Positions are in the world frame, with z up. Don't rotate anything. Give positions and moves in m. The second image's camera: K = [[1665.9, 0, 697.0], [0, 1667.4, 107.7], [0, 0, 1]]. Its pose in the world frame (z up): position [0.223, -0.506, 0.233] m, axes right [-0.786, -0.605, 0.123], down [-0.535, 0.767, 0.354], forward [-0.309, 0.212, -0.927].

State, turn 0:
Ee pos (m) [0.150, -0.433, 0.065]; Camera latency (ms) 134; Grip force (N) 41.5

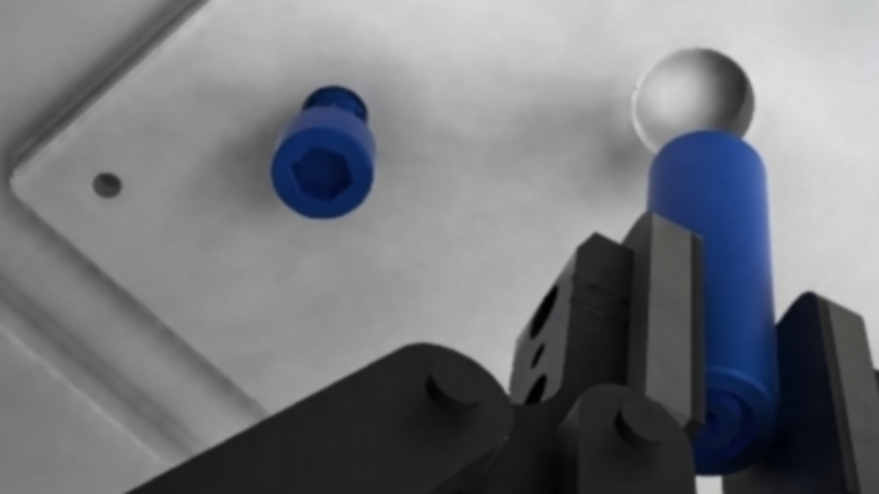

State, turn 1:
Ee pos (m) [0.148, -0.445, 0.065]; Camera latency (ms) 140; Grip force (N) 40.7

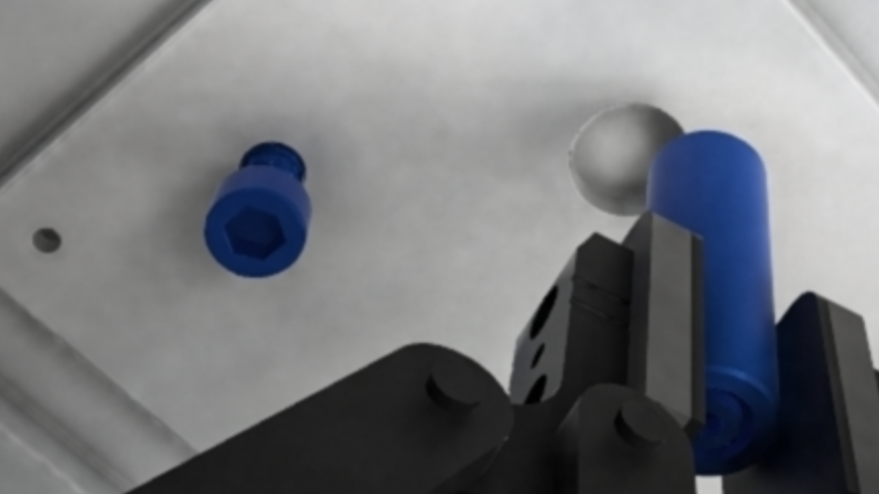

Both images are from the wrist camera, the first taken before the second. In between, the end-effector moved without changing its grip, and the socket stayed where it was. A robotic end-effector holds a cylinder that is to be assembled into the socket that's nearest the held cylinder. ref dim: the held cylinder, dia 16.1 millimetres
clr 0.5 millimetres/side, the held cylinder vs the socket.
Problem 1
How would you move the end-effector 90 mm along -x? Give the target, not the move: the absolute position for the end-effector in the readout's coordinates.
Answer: [0.058, -0.445, 0.065]

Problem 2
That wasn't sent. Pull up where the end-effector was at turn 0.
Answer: [0.150, -0.433, 0.065]

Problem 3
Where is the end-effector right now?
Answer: [0.148, -0.445, 0.065]
